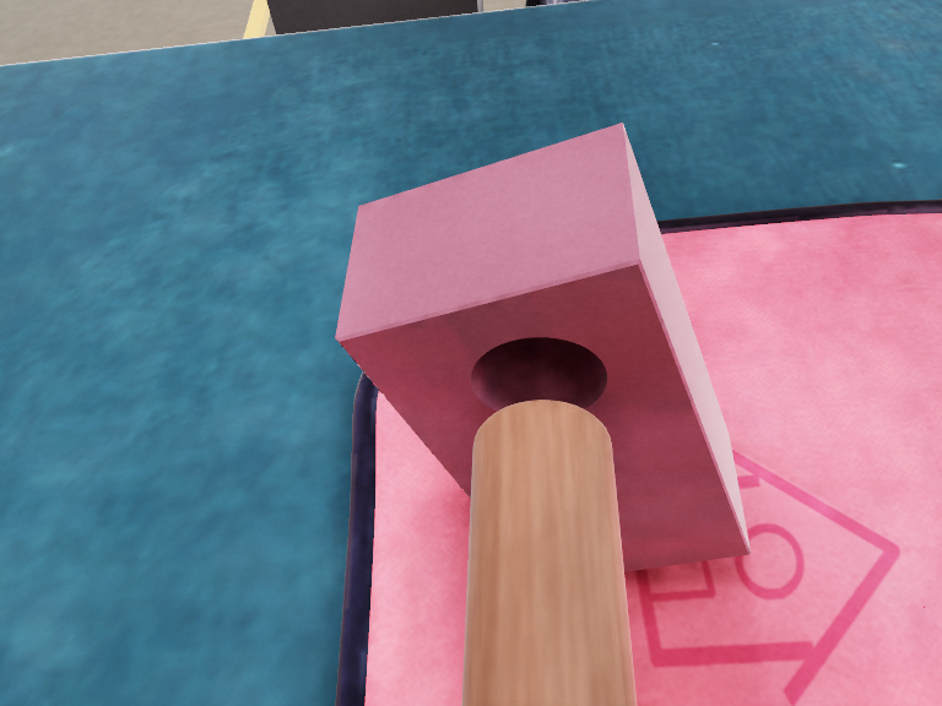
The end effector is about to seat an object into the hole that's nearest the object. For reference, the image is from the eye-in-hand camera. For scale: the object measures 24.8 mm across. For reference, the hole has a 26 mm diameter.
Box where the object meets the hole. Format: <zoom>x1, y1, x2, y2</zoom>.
<zoom>210, 156, 760, 706</zoom>
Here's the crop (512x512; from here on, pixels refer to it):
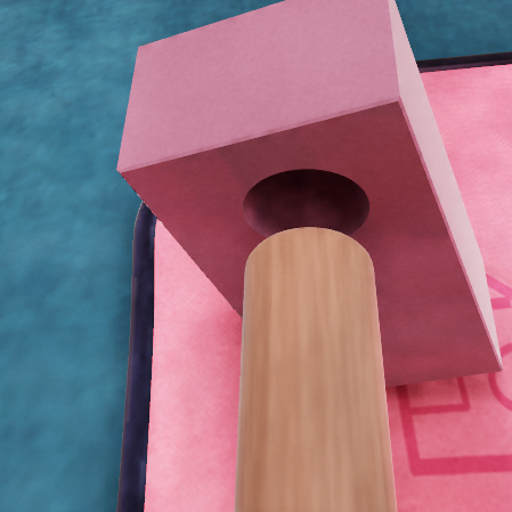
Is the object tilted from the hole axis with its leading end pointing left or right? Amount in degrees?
0 degrees
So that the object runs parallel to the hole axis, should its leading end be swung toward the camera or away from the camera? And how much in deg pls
Toward, 5 degrees
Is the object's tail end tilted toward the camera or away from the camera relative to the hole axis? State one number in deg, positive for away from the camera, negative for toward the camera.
-5
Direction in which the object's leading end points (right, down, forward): [0.04, -0.72, 0.69]
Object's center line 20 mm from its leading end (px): (310, 351)
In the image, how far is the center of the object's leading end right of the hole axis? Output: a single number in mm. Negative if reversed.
0.4
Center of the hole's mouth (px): (305, 209)
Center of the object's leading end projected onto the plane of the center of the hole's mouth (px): (307, 211)
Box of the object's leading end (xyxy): [247, 222, 370, 297]
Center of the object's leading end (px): (308, 262)
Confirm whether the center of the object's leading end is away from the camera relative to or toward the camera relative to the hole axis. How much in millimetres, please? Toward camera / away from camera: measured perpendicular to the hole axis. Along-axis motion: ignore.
Away, 0.5 mm
